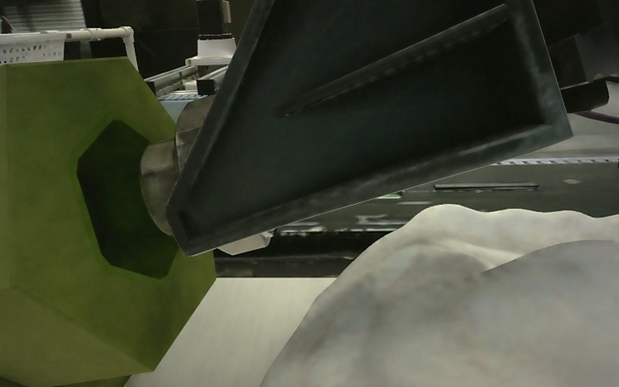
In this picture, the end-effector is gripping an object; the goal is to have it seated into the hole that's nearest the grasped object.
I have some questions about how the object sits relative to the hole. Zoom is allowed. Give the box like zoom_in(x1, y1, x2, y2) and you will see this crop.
zoom_in(0, 80, 300, 380)
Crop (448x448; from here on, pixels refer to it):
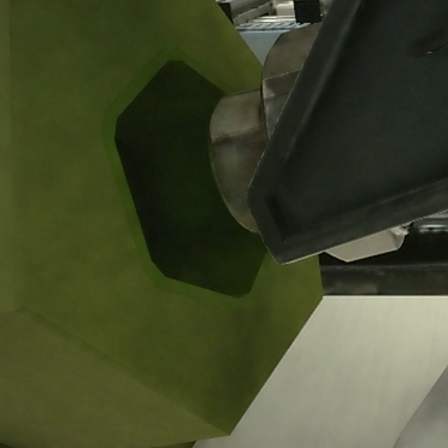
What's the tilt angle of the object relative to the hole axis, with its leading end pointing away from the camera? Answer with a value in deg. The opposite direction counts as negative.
-8
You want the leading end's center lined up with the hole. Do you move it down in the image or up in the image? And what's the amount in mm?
down, 0.5 mm
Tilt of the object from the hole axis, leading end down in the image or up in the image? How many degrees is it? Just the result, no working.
down, 1°
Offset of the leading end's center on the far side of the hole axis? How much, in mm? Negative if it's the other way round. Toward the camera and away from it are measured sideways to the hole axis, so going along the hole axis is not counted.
3.8
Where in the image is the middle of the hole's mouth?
(210, 179)
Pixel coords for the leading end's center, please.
(242, 168)
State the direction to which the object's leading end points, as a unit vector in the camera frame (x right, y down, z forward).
[-0.96, 0.25, 0.10]
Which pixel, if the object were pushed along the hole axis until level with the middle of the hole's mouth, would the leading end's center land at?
(221, 174)
